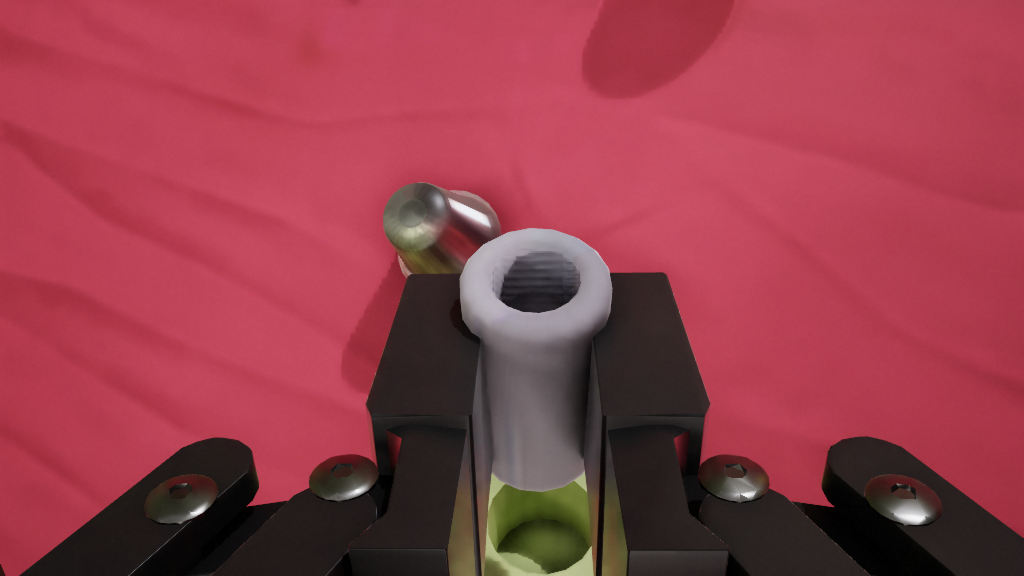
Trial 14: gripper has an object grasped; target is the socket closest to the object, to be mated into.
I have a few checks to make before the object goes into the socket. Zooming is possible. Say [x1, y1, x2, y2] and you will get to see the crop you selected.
[330, 116, 790, 576]
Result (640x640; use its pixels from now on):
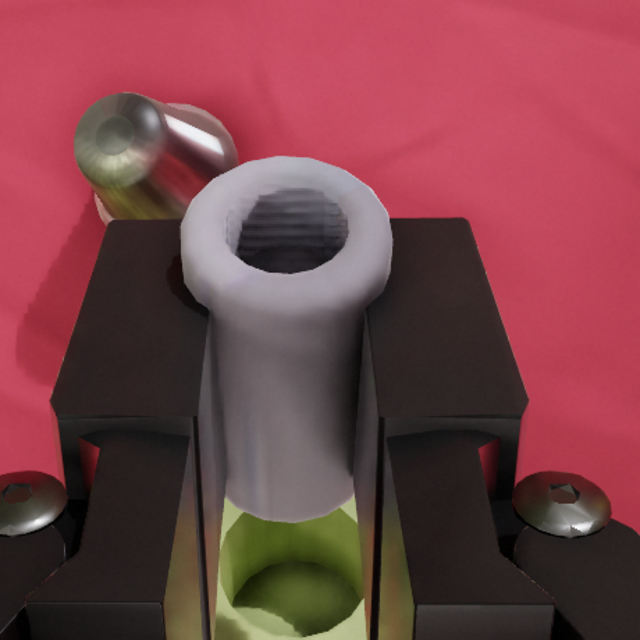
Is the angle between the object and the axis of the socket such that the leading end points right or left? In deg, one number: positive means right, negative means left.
-1
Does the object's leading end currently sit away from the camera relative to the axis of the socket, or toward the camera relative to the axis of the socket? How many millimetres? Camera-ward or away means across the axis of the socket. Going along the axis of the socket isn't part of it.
2 mm toward
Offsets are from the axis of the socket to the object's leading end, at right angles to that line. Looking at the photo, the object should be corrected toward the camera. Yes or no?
No
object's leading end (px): (288, 451)
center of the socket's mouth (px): (294, 562)
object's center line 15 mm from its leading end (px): (286, 327)
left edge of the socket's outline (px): (217, 565)
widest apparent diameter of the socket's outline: 154 px
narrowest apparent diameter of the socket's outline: 142 px
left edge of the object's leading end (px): (203, 453)
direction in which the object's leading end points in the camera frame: [0.03, 0.66, 0.75]
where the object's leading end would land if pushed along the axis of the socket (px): (293, 582)
